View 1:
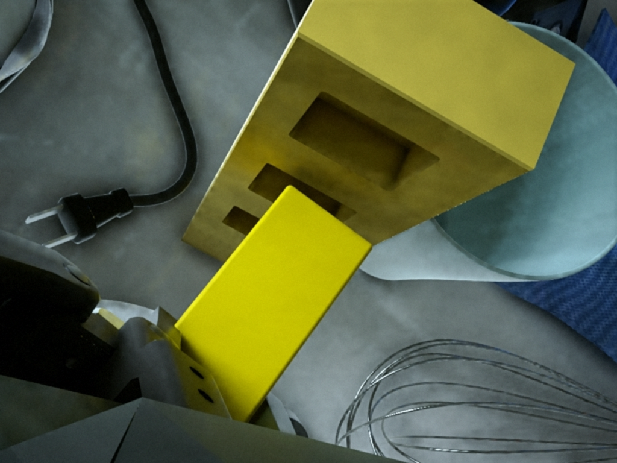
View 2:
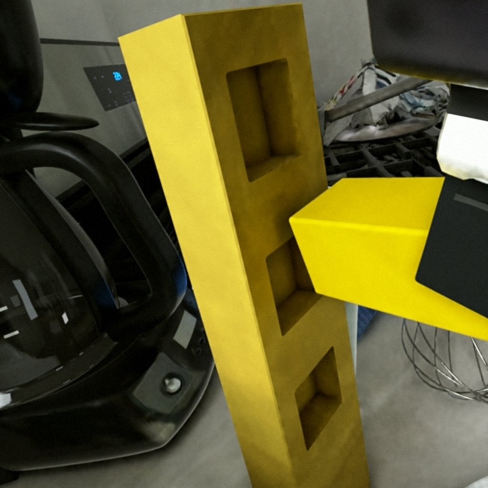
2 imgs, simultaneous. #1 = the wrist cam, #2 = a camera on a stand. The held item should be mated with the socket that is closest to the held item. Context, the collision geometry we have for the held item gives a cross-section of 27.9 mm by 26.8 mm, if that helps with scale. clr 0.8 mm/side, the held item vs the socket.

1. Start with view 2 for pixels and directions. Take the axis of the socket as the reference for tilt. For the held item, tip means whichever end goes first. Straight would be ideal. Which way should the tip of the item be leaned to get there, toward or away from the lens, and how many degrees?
Toward the lens, 12.5°
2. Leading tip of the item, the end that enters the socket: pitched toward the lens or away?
Away
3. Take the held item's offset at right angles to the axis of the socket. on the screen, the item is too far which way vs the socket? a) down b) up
b
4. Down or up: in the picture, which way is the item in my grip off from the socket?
up
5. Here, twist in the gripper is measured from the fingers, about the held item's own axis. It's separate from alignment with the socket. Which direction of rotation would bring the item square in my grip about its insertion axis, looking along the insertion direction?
Clockwise
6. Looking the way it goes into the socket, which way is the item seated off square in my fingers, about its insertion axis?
Counterclockwise
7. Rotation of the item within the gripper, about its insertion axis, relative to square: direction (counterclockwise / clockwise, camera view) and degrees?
counterclockwise, 14.0°
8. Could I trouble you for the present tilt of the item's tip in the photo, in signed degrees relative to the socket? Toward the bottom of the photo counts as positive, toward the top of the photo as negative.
-2.2°
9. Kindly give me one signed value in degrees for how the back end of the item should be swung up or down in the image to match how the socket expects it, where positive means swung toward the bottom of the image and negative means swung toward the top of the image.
-2.2°
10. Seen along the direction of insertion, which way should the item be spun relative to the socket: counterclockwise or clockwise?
It should be spun clockwise.
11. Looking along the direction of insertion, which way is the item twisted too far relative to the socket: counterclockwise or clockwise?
counterclockwise
